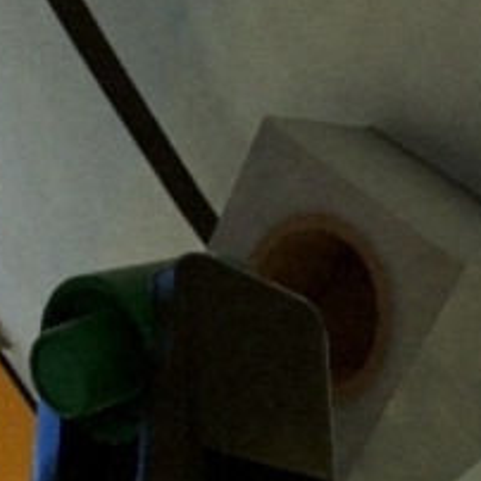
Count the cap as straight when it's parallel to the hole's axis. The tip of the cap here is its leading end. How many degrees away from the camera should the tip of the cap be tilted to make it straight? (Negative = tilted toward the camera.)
-3°
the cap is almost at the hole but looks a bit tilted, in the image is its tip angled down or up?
its tip is angled up.
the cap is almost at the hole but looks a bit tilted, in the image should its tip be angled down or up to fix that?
its tip should be angled down.
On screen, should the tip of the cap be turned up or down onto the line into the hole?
down
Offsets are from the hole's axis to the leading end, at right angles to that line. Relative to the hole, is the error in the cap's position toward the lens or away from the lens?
Toward the lens
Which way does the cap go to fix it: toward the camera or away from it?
Away from the camera, 4.6 mm.
